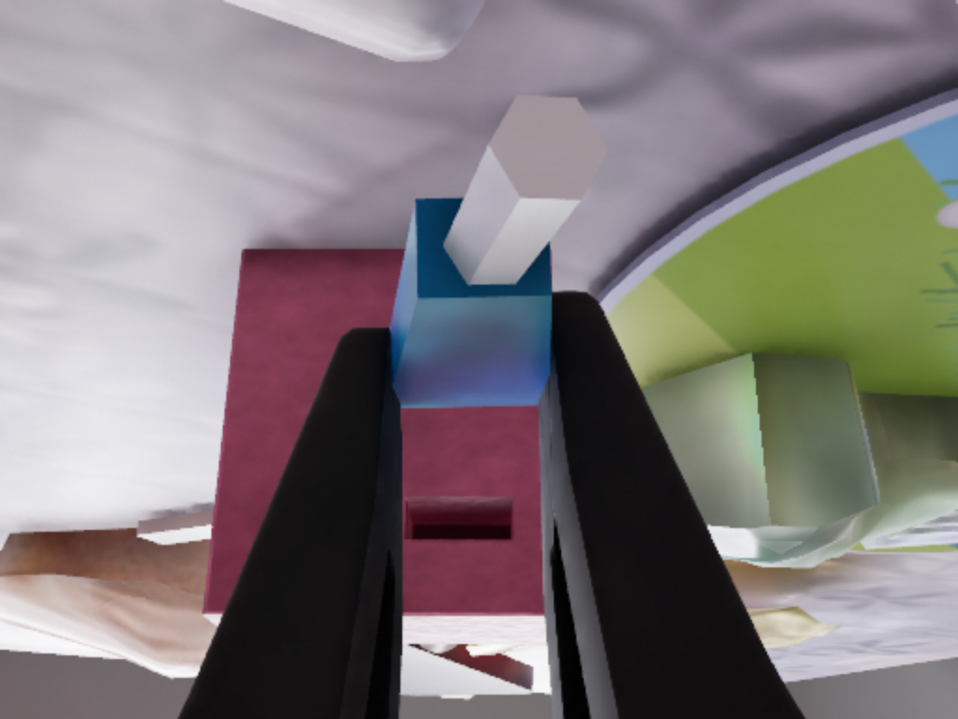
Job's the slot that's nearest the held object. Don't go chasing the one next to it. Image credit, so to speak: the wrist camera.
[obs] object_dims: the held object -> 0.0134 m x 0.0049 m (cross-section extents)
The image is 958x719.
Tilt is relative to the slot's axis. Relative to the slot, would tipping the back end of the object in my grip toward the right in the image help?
No

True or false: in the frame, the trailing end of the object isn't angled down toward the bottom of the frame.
False

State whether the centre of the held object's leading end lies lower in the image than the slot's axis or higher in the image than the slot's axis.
Lower

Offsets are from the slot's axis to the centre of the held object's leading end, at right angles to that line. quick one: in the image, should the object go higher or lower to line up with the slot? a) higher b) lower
a
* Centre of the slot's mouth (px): [459, 517]
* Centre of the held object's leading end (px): [466, 378]
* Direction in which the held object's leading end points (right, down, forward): [-0.04, 0.17, 0.98]
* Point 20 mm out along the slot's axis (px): [454, 470]
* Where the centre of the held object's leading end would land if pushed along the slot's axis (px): [474, 547]
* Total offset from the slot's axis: 5 mm
